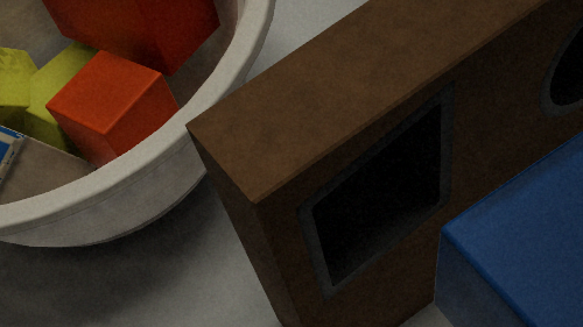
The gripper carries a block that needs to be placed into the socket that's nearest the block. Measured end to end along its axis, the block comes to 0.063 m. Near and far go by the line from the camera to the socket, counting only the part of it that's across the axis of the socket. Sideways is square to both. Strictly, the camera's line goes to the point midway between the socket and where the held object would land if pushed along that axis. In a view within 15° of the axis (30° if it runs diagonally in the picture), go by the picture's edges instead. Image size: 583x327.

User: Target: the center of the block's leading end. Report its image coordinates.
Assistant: (499, 222)
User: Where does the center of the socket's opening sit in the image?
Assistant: (381, 204)
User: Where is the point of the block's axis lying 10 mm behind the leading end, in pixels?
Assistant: (539, 262)
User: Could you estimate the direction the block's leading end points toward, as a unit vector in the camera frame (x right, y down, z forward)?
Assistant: [-0.46, -0.70, 0.55]
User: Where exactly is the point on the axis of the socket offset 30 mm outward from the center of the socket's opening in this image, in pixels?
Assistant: (491, 310)
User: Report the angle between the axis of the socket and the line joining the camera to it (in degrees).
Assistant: 64
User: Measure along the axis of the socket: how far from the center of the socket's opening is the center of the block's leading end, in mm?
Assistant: 20.1 mm
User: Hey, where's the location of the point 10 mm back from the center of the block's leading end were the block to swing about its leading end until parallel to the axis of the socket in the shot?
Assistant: (543, 259)
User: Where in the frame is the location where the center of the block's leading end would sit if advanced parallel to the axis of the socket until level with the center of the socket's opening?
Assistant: (423, 156)
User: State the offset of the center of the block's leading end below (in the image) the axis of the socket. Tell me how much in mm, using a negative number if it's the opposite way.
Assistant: -12.5
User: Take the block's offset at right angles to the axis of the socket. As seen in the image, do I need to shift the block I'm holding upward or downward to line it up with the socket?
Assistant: downward
